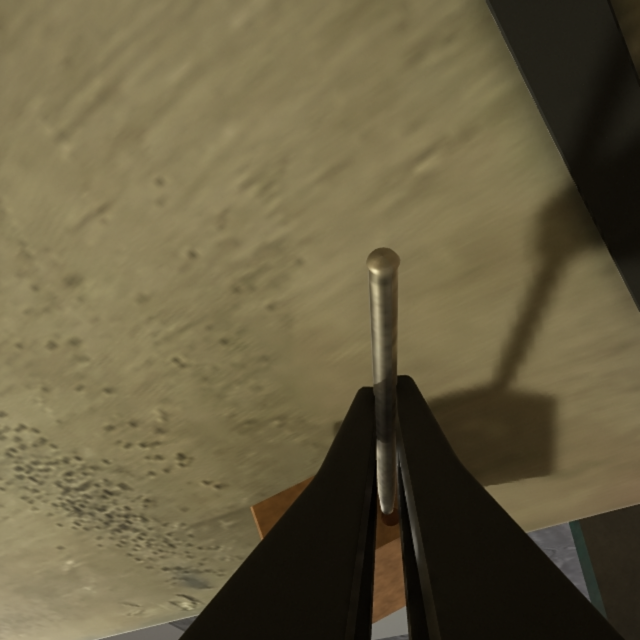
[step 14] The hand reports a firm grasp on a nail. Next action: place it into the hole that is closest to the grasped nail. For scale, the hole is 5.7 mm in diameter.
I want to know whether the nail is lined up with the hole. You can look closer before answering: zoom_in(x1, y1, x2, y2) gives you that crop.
zoom_in(320, 440, 430, 550)
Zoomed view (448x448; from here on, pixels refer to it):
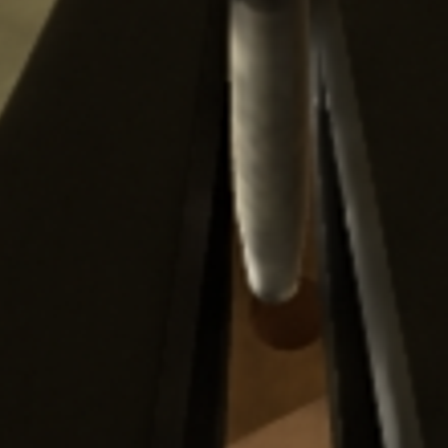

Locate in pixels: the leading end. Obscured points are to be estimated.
[274, 280]

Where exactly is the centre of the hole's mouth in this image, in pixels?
[289, 312]

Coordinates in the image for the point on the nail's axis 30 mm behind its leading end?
[270, 73]

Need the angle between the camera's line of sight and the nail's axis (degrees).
22°

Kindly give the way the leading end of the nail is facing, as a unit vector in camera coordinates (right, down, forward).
[0.10, 0.65, 0.75]

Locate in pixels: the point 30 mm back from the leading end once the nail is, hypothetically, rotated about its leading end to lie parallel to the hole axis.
[191, 7]

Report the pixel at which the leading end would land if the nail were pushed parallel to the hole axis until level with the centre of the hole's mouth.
[283, 311]

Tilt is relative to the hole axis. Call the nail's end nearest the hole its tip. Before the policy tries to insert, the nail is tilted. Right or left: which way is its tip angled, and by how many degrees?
Left, 6 degrees

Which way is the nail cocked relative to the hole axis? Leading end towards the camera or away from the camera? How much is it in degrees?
away, 11°

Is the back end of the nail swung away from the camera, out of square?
No
